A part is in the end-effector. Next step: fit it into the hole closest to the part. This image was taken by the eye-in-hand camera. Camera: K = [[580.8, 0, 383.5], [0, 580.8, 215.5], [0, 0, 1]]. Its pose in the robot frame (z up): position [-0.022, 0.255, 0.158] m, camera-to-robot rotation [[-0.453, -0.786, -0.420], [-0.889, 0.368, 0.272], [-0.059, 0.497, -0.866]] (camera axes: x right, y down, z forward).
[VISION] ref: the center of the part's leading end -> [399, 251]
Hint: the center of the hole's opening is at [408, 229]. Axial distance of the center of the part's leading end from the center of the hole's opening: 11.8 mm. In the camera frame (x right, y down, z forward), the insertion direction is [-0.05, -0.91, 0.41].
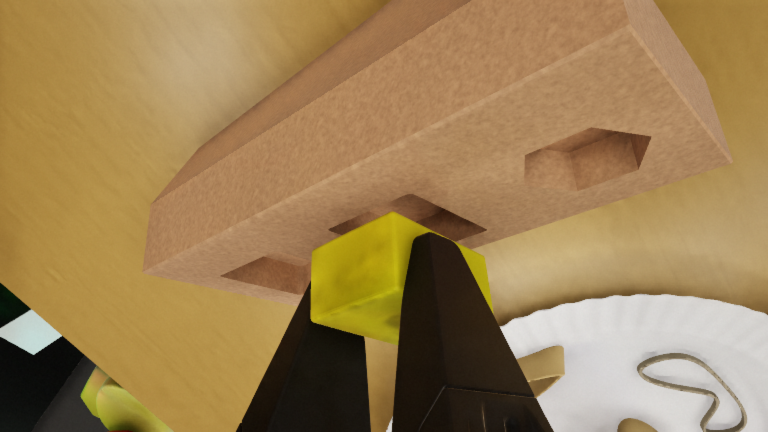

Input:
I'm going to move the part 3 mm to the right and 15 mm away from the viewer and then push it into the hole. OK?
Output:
Not yet. Tilt the part's rear end 3° to the right and 4° away from the viewer, pivoting on its leading end. Turn it 3° clockwise, as seen from its rear end. Then make that move, and push it straight in.
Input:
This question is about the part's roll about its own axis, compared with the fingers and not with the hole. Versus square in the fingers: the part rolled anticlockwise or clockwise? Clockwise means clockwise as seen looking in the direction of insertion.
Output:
Anticlockwise
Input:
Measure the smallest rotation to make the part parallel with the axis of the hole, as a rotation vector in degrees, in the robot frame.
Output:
[1, -5, 1]
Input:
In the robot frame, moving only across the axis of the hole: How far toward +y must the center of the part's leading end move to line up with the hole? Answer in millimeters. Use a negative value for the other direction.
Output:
3
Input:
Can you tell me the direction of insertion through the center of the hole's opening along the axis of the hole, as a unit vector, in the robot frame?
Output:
[0.57, -0.18, -0.80]
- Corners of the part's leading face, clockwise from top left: [308, 248], [392, 207], [487, 254], [403, 284]
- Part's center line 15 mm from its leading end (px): [399, 313]
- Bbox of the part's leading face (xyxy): [308, 207, 487, 284]
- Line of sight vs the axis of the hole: 67°
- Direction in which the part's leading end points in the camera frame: [0.01, -0.88, 0.48]
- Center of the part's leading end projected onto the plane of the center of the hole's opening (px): [396, 206]
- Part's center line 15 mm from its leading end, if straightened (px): [403, 314]
